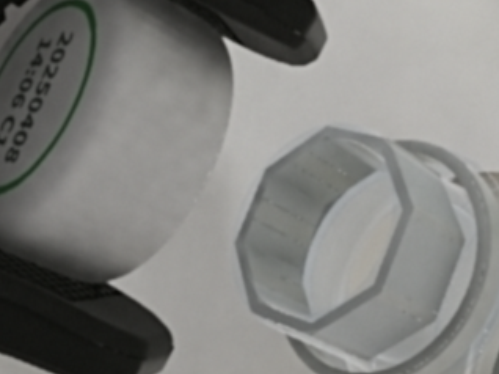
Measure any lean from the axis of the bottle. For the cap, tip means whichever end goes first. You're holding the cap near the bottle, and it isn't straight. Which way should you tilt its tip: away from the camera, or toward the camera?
away

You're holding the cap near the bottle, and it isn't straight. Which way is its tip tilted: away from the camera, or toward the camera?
toward

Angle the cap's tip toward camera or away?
away

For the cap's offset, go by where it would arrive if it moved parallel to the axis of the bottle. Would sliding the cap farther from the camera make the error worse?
Yes

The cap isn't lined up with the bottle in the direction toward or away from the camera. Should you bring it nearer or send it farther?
Nearer

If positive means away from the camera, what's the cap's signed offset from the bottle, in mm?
+10.0 mm
